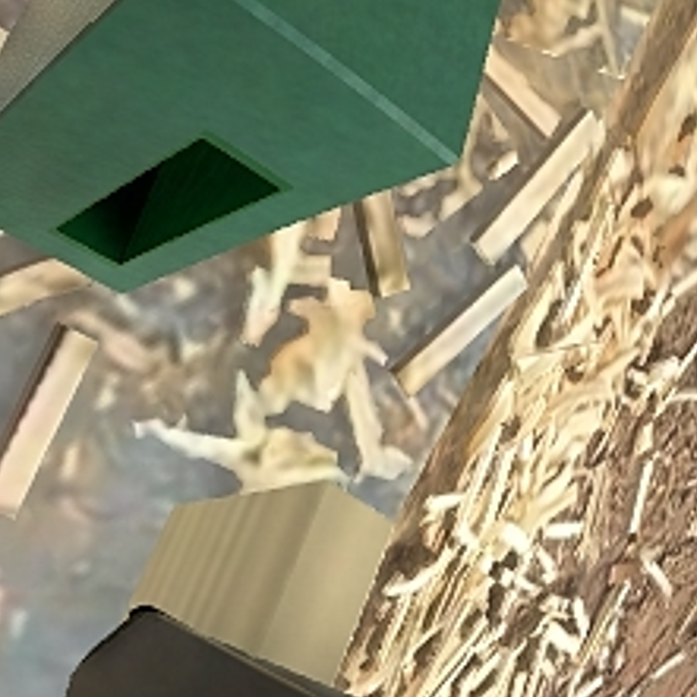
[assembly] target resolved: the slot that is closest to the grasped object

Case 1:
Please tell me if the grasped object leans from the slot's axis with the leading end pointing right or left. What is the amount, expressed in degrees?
right, 5.5°
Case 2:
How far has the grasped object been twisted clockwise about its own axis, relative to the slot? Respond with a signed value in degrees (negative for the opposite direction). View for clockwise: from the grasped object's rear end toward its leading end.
-6.5
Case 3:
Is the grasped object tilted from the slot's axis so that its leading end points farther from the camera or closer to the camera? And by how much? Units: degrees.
farther, 3.8°
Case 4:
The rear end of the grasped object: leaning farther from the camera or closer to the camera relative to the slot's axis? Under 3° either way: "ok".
closer
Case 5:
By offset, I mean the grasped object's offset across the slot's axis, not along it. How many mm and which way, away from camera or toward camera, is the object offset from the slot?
5.4 mm away from the camera.
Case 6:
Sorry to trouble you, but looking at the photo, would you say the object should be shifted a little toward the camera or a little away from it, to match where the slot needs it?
toward
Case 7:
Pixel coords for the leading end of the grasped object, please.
[271, 512]
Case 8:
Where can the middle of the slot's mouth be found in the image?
[154, 210]
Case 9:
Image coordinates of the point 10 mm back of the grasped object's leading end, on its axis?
[231, 607]
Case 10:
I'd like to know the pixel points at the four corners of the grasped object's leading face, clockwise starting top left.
[172, 504], [326, 477], [398, 523], [231, 538]
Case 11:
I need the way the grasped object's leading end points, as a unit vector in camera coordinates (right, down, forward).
[0.39, -0.89, 0.24]
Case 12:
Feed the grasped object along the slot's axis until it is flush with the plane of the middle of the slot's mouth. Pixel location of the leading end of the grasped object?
[338, 299]
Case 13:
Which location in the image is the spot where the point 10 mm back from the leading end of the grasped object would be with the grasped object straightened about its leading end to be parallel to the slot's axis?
[240, 611]
